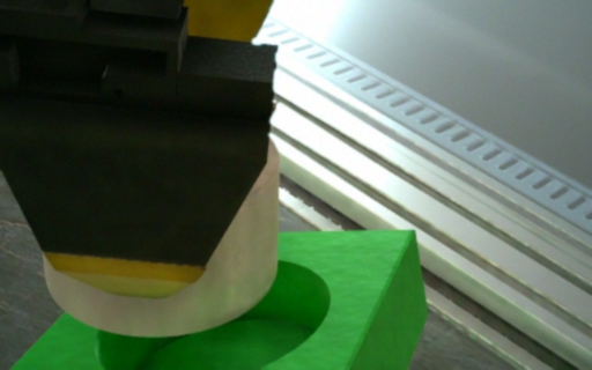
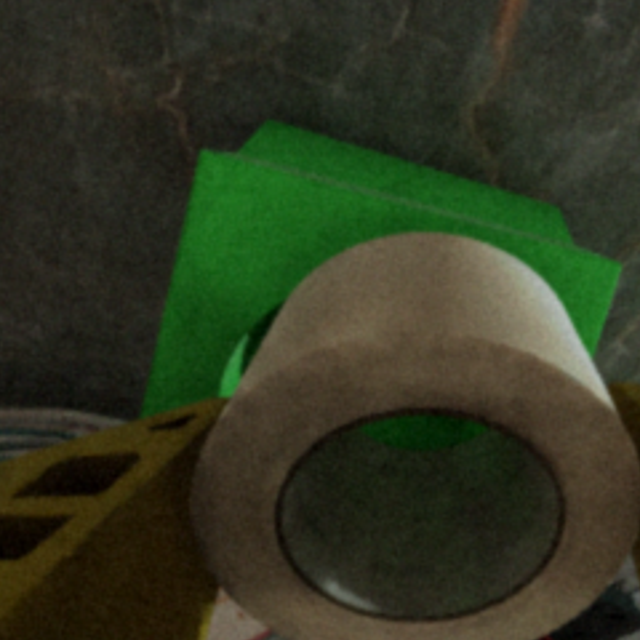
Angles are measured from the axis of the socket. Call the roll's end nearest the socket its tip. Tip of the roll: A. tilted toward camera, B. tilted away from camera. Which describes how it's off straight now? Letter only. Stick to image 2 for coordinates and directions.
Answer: A

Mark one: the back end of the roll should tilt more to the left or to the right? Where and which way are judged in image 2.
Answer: right

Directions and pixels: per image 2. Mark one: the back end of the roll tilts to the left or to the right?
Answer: left

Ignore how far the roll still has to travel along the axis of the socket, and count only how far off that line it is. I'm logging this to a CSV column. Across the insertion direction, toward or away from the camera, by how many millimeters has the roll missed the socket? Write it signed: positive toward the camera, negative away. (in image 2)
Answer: 12

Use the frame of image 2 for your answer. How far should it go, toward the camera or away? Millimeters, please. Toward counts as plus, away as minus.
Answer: -12 mm

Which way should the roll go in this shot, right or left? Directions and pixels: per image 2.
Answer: It should go left.

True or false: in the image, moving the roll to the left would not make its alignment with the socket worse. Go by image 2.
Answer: True
